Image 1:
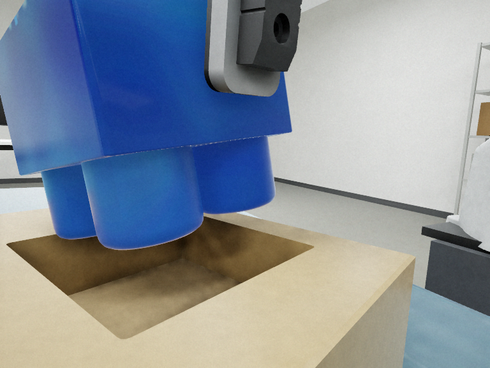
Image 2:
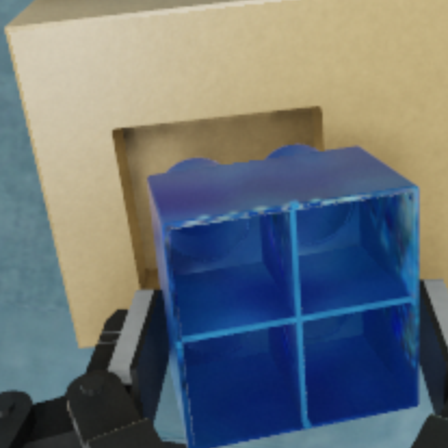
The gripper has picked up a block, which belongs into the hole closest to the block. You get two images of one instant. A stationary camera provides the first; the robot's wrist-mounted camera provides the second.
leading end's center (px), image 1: [170, 217]
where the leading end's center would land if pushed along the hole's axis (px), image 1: [170, 237]
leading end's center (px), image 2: [247, 233]
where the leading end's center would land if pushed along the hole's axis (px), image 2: [246, 224]
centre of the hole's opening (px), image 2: [226, 211]
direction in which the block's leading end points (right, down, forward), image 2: [-0.18, -0.28, 0.94]
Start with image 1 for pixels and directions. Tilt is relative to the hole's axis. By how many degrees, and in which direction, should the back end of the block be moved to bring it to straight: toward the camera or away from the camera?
4.2°, toward the camera
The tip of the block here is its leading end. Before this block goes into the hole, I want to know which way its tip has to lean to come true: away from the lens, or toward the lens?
Away from the lens
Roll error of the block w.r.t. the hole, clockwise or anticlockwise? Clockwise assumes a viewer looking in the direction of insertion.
clockwise
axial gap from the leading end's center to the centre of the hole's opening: 6.7 mm
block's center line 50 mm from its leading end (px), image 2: [290, 306]
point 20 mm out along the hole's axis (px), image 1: [167, 181]
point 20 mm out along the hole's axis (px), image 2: [229, 241]
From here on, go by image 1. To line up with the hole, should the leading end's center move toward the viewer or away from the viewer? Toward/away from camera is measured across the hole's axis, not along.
toward
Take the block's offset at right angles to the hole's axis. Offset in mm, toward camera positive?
-8.2 mm
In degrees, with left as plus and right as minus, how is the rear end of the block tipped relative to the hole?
+10.8°
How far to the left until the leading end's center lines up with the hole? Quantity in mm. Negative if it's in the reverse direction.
1.0
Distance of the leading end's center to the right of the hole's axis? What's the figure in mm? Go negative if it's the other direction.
1.0
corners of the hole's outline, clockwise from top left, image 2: [111, 129], [321, 105], [330, 284], [142, 304]
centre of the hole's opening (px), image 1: [167, 245]
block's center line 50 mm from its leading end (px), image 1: [141, 63]
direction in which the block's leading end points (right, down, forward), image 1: [0.16, 0.98, 0.11]
